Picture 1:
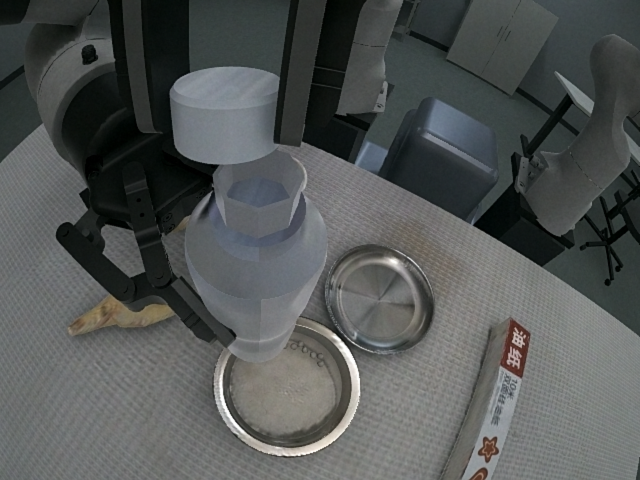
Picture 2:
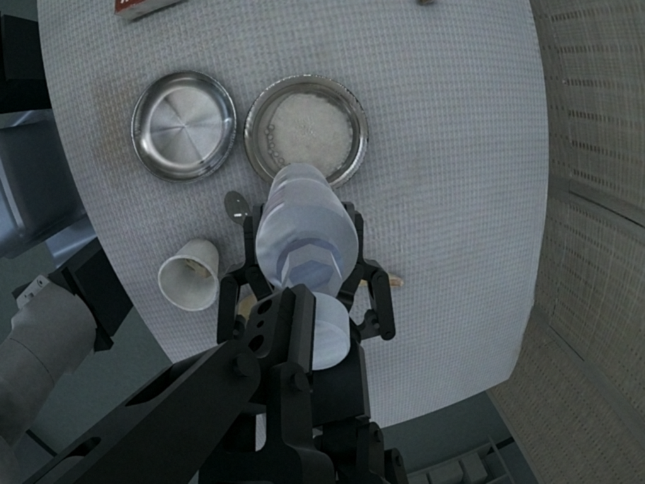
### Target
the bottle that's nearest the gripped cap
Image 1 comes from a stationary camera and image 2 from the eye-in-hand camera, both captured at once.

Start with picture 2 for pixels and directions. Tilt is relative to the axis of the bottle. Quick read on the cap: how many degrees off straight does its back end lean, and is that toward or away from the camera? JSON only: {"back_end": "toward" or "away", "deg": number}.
{"back_end": "away", "deg": 7}
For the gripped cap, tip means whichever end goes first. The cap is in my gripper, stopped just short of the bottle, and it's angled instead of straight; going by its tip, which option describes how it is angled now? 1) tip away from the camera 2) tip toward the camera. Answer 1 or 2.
2
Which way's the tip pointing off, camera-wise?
Toward the camera.
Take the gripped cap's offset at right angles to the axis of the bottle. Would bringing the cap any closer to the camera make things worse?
No
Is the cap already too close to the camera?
No
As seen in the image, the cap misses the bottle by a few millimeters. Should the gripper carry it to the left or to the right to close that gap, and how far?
To the right, 2 mm
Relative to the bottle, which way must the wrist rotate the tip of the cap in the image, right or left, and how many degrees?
Left, 8 degrees
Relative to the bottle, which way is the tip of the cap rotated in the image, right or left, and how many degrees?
Right, 8 degrees
